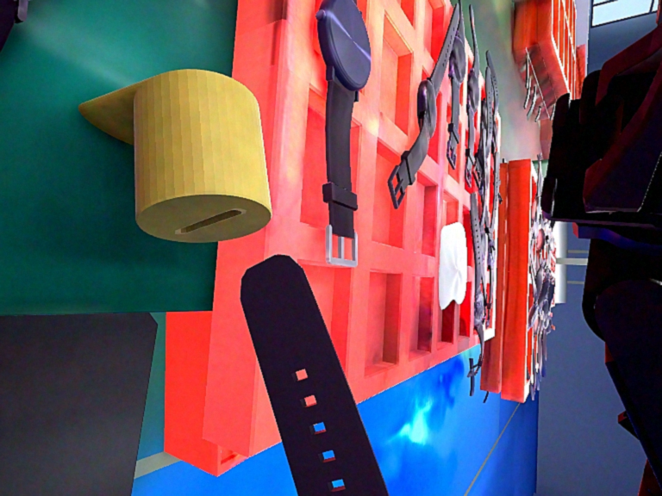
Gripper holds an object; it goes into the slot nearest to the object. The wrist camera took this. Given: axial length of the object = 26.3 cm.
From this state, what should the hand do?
Swing the object's back end 11 degrees left, pivoting on its leading end. Move the object 13.7 mm left and 7.9 mm away from the camera. Then push it straight in.
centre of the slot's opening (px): [207, 221]
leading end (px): [263, 262]
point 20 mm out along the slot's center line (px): [212, 290]
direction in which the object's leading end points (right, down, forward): [-0.35, -0.91, 0.25]
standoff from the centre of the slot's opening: 15.6 mm
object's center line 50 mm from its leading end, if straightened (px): [286, 472]
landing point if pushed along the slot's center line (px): [257, 207]
